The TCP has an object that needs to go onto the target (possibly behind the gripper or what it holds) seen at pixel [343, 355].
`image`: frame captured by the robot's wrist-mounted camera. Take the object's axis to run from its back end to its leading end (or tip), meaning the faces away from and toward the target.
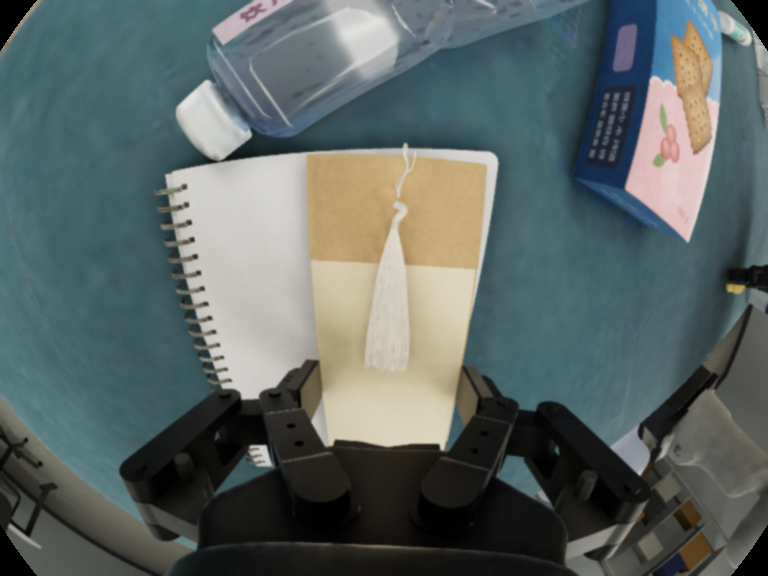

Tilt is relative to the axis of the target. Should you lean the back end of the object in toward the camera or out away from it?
away
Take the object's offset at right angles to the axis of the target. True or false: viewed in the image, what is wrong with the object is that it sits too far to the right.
True
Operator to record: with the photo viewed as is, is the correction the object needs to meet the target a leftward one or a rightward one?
Leftward
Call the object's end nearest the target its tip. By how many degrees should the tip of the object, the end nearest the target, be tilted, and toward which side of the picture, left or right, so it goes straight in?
12° to the left
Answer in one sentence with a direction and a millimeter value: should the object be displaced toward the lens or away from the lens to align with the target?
It should be displaced 3 mm toward the lens.
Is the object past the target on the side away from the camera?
Yes
